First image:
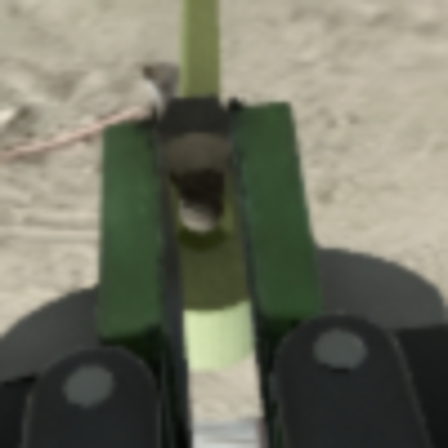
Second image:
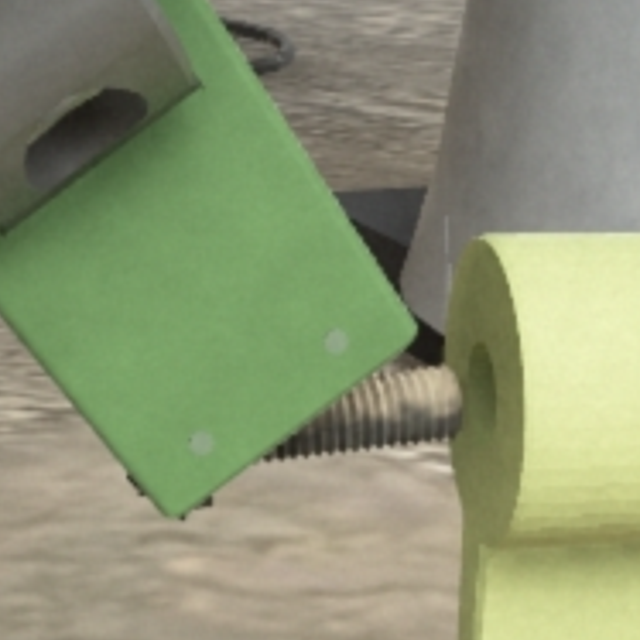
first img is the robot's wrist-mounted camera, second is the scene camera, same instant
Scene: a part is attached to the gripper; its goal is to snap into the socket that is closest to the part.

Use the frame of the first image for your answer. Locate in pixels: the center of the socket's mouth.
(201, 219)
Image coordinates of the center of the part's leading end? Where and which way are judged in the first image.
(201, 211)
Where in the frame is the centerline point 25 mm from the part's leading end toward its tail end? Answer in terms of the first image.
(195, 132)
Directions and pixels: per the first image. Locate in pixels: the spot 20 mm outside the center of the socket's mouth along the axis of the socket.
(199, 171)
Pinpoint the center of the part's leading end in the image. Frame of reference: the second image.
(454, 401)
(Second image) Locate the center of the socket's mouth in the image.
(481, 396)
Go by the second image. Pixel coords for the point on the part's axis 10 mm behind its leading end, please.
(332, 416)
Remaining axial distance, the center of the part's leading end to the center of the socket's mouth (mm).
2.2 mm
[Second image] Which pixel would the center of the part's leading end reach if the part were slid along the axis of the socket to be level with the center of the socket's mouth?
(481, 400)
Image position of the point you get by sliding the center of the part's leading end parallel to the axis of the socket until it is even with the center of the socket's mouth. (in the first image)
(201, 216)
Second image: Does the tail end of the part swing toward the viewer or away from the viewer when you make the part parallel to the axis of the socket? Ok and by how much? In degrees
Toward, 1°
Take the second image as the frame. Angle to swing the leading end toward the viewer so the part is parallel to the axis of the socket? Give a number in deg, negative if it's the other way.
-1
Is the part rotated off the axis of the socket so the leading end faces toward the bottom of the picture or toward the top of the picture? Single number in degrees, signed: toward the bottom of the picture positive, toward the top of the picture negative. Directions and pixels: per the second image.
-5
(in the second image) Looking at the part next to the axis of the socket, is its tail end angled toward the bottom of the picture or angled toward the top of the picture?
Down
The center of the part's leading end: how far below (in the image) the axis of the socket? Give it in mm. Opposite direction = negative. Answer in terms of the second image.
+0.3
